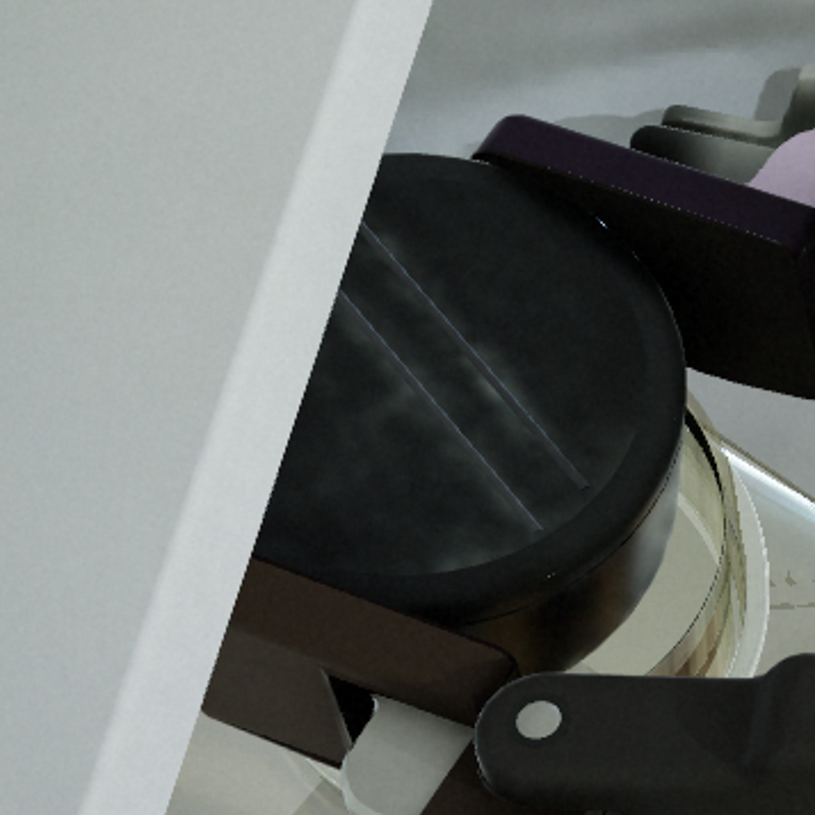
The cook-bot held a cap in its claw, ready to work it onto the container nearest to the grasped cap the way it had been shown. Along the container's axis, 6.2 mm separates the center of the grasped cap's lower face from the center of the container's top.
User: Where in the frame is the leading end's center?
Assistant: (402, 482)
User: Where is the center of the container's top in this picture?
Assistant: (496, 516)
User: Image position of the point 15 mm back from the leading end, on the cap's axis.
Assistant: (401, 395)
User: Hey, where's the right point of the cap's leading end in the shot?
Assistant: (675, 462)
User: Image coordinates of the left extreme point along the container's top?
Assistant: (254, 542)
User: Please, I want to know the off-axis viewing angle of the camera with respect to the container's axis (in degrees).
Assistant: 27 deg
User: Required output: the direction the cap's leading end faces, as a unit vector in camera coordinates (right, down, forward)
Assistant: [-0.02, 0.58, 0.82]
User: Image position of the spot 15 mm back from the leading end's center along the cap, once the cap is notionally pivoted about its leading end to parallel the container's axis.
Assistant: (393, 411)
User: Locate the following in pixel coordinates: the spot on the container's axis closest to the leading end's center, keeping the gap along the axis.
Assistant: (494, 488)
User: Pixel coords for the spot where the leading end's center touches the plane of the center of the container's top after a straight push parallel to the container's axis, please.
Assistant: (406, 510)
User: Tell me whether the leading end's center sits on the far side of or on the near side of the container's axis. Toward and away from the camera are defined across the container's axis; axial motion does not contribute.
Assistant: Far side
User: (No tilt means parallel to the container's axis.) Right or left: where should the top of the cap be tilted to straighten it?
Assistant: left
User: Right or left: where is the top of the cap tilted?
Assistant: right
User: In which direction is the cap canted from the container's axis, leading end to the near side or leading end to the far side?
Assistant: Near side
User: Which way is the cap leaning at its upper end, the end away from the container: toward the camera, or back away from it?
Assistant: Back away from it
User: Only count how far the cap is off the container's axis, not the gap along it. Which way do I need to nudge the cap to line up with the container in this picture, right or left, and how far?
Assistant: Right, 9.0 mm
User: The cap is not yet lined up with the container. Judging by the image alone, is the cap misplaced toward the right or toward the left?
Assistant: Toward the left
